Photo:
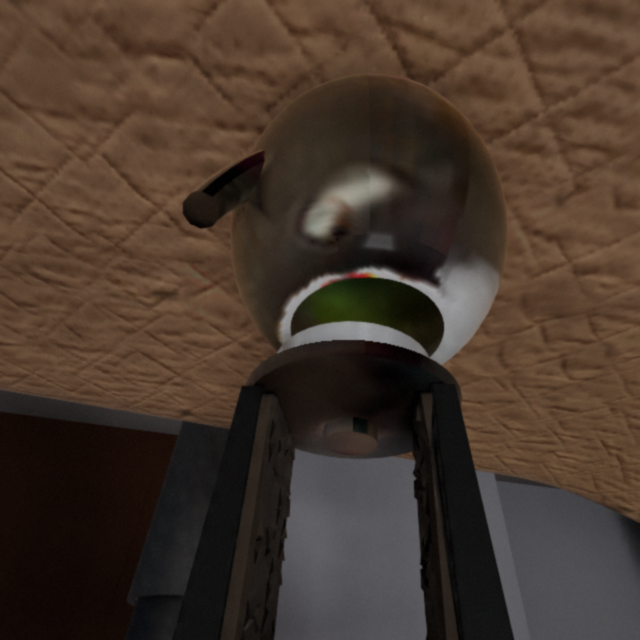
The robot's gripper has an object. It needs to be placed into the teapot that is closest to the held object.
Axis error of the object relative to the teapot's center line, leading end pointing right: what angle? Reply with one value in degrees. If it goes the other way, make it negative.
0

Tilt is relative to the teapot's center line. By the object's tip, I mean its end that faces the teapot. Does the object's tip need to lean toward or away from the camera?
It needs to lean away from the camera.

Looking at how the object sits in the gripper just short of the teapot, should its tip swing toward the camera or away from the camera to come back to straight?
Its tip should swing 3° away from the camera.

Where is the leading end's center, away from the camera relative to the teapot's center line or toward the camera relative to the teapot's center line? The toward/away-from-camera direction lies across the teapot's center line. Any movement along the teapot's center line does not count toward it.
toward

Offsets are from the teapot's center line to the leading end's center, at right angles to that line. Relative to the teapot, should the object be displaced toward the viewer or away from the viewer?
Away from the viewer

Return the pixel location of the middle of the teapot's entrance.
x=366, y=334

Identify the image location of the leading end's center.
x=351, y=371

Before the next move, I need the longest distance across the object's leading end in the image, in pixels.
156

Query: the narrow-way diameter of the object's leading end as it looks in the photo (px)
87

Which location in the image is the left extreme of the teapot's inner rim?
x=290, y=334

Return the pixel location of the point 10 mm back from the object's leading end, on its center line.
x=350, y=410

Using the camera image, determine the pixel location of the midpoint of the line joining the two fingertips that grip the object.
x=350, y=422

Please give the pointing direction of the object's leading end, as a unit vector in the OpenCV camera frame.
[0.07, -0.76, 0.65]

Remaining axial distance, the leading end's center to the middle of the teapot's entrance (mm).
15.7 mm

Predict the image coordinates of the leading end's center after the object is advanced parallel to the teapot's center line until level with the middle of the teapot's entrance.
x=352, y=321
